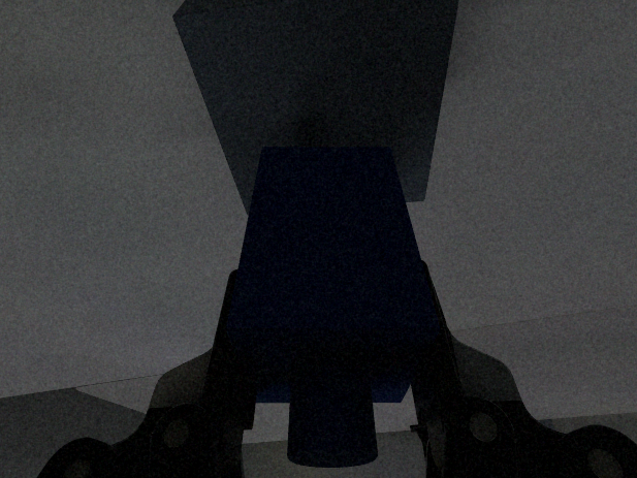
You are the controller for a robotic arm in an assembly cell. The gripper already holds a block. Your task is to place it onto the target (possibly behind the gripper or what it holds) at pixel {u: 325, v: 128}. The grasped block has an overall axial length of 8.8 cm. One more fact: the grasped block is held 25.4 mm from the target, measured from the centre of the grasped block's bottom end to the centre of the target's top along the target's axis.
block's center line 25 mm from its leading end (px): x=326, y=243

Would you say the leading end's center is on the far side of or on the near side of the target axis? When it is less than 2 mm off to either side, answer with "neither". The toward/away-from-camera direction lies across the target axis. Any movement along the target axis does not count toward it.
far side

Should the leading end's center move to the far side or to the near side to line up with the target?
near side

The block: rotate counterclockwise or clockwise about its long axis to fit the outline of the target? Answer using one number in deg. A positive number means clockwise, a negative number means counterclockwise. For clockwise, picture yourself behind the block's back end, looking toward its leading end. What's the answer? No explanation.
-7
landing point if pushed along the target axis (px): x=324, y=158

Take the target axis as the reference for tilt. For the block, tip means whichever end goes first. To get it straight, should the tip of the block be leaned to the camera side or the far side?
Lean it 3° to the camera side.

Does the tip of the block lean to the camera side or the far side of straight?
It leans to the far side, by 3°.

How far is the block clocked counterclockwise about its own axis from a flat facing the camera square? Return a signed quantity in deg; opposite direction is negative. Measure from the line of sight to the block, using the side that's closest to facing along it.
-2

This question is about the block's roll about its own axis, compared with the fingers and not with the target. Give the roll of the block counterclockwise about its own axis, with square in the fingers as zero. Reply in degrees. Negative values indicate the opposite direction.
-5
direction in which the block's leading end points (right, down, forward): [0.00, -0.74, 0.67]
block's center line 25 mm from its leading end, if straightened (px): x=326, y=246
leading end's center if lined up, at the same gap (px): x=327, y=167
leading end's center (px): x=325, y=197
